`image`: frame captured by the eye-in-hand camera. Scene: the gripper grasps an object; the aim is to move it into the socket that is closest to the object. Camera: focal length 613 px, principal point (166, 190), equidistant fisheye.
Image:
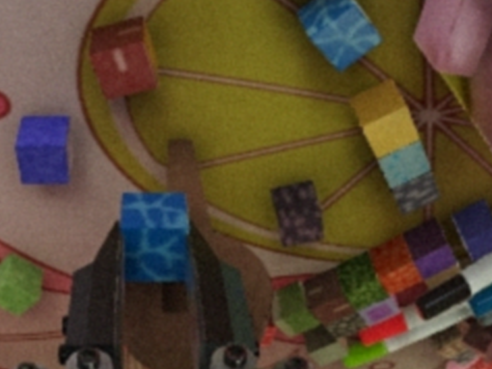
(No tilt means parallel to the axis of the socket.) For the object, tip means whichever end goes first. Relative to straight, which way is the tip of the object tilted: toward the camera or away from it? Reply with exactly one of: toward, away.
toward
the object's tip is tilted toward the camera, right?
yes
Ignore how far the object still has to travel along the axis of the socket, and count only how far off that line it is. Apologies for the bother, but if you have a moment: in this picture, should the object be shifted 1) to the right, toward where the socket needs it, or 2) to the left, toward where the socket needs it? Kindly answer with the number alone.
1
